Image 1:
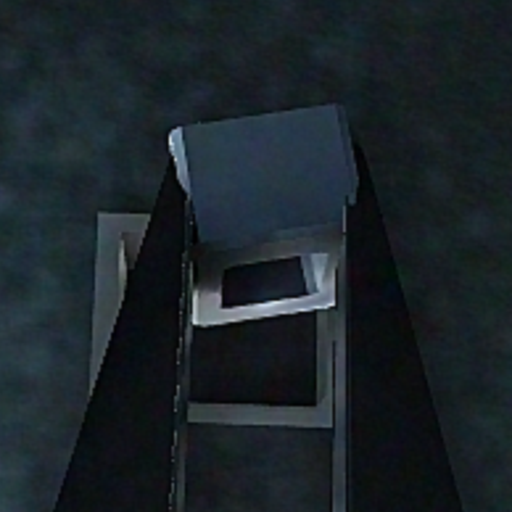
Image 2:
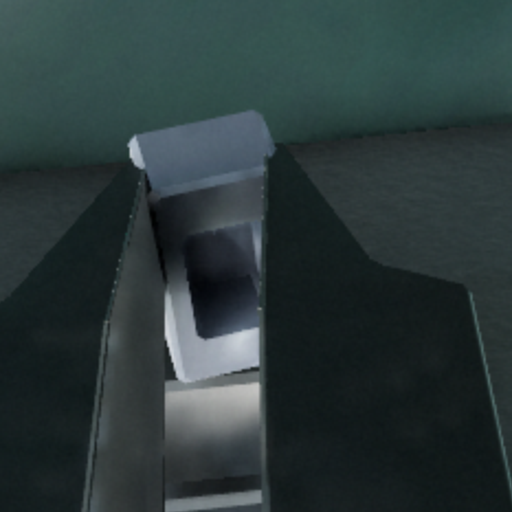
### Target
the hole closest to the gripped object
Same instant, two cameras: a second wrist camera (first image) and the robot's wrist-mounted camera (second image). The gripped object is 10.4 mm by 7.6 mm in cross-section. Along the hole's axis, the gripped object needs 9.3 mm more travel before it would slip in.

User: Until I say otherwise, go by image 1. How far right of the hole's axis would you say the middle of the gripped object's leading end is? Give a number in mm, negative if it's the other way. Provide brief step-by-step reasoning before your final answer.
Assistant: Leading end at (256, 263), hole at (221, 318)
Gap along the axis ≈ 9.3 mm
Pushed straight in, it lands at (252, 294)
Its miss has a component of 30.5 px right
Scale that way ≈ 13.94 px/mm
Offset = 30.5 / 13.94 = 2.2 mm
Final answer: 2.2
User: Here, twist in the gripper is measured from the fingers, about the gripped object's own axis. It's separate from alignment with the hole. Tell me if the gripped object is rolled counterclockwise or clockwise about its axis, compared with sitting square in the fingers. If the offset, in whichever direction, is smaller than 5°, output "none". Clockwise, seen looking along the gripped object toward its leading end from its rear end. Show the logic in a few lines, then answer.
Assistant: Across its leading end, its midline runs from (180, 275) to (332, 252)
Square in the fingers, that would run from (179, 260) to (333, 267)
So it's rolled about 11° counterclockwise
Final answer: counterclockwise
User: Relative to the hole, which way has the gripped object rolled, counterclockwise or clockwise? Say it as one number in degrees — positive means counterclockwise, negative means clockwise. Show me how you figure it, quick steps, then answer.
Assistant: Across its leading end, its midline runs from (180, 275) to (332, 252)
Matched to the hole, that would run from (179, 260) to (333, 266)
So it's rolled about 11° counterclockwise
Final answer: 11
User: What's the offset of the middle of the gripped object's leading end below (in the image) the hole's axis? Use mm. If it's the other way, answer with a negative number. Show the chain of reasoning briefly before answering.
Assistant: Leading end at (256, 263), hole at (221, 318)
Gap along the axis ≈ 9.3 mm
Pushed straight in, it lands at (252, 294)
Its miss has a component of 23.4 px up in the image
Scale that way ≈ 13.71 px/mm
Offset = 23.4 / 13.71 = 1.7 mm
Final answer: -1.7
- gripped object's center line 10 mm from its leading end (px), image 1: (262, 222)
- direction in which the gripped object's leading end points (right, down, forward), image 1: [0.00, 0.36, 0.93]
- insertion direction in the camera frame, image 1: [0.01, 0.34, 0.94]
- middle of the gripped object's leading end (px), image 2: (233, 342)
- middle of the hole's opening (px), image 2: (221, 438)
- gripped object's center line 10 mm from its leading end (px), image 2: (219, 249)
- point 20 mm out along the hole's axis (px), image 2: (191, 262)
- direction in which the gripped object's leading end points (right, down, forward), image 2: [0.06, 0.77, 0.63]
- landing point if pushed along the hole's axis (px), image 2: (245, 420)
